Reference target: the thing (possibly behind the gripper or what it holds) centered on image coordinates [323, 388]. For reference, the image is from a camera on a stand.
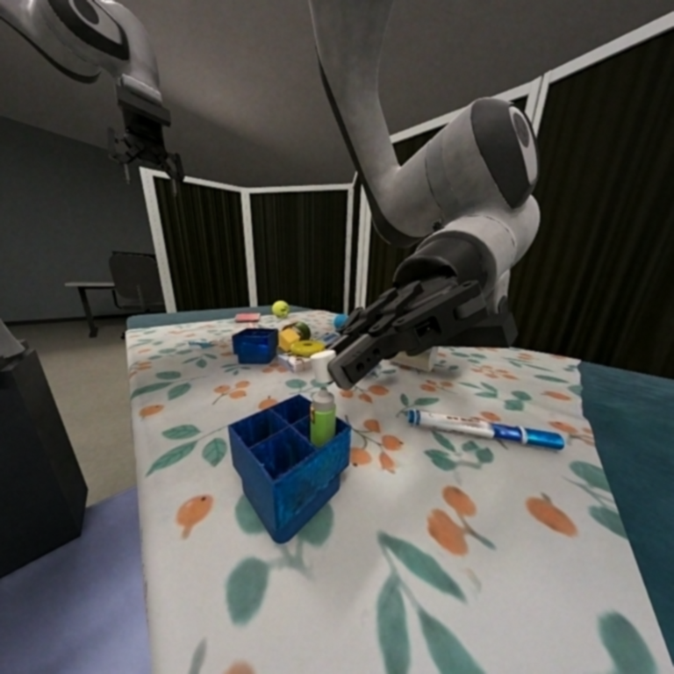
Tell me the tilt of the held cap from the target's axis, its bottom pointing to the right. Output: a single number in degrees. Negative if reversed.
+14
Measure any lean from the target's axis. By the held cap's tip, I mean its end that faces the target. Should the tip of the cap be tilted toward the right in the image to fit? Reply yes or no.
no
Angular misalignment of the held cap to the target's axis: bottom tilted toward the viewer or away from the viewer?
Toward
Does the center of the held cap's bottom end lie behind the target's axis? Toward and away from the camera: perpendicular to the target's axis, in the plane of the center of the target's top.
Yes
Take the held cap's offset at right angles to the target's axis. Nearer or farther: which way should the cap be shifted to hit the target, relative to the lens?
Nearer
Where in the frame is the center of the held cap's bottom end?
x=328, y=378
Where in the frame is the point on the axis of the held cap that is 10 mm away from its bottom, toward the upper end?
x=325, y=365
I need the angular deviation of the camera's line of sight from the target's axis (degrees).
61
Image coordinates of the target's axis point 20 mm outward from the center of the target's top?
x=324, y=361
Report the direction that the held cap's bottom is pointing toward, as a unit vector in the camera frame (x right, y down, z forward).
[0.22, 0.97, 0.11]
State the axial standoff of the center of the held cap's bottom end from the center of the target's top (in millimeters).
5
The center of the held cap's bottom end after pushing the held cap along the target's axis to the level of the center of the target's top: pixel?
x=328, y=385
